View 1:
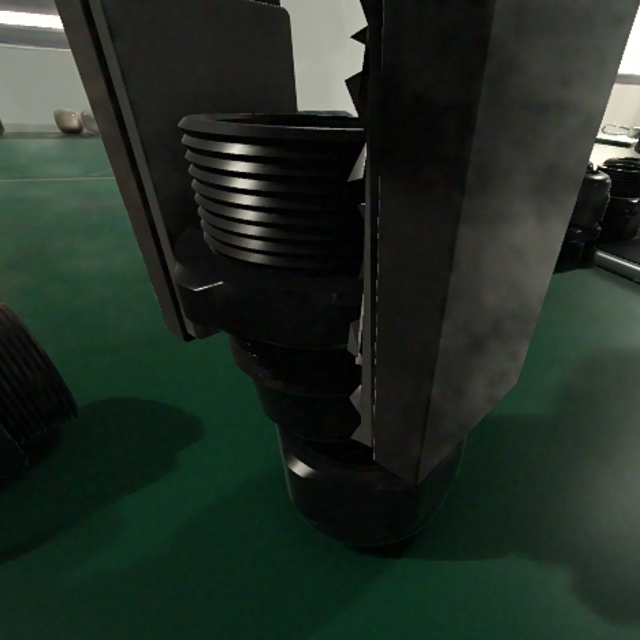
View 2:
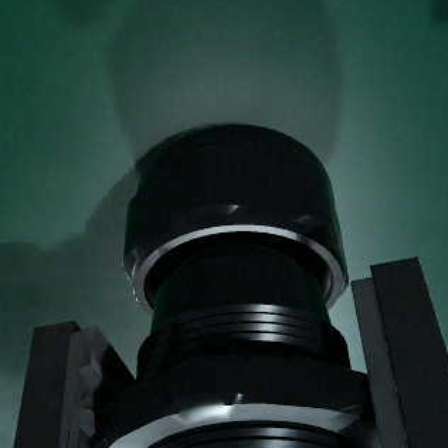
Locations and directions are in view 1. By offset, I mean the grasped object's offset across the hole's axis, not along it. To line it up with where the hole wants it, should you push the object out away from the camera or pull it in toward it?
Push out

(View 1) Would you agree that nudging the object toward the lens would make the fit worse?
Yes

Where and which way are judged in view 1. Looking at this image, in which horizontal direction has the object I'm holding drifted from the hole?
To the left.

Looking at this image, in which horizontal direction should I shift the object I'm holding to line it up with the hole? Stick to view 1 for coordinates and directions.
To the right.

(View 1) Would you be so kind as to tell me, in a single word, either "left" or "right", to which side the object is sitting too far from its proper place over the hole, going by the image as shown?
left
